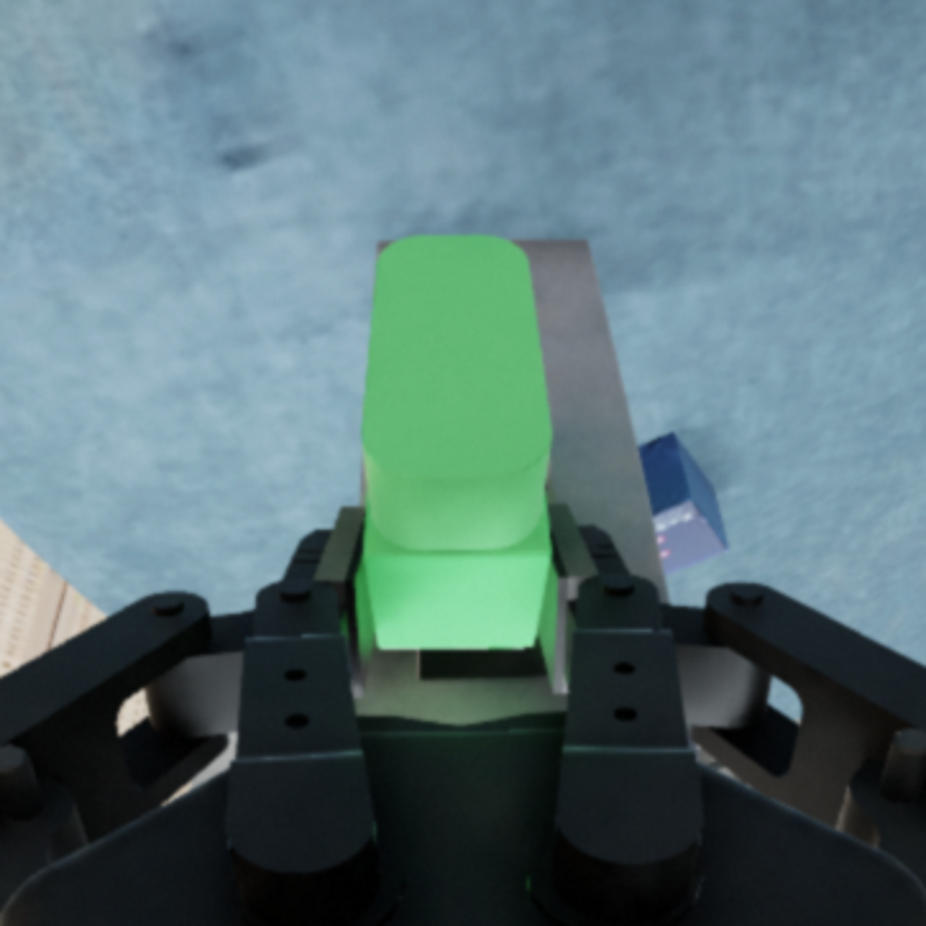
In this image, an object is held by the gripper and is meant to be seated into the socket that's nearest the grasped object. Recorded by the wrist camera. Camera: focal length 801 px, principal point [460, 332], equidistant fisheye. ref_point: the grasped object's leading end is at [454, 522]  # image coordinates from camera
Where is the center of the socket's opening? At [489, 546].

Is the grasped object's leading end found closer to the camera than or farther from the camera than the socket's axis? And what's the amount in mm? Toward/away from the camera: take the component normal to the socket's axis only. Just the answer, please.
Farther, 3.0 mm
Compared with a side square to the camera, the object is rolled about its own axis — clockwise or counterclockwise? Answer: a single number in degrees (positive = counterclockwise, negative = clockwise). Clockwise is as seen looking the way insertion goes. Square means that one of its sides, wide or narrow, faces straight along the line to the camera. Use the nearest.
2
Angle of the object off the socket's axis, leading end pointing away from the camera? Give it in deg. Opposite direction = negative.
-1
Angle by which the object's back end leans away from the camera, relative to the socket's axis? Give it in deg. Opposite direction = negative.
1
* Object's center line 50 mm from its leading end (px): [457, 360]
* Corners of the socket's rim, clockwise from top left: [417, 438], [547, 435], [576, 674], [417, 680]
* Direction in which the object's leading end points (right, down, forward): [-0.02, 0.74, 0.67]
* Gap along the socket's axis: 4.8 mm
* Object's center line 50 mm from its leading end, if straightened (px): [455, 364]
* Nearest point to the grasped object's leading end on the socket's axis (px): [490, 535]
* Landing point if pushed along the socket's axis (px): [454, 534]
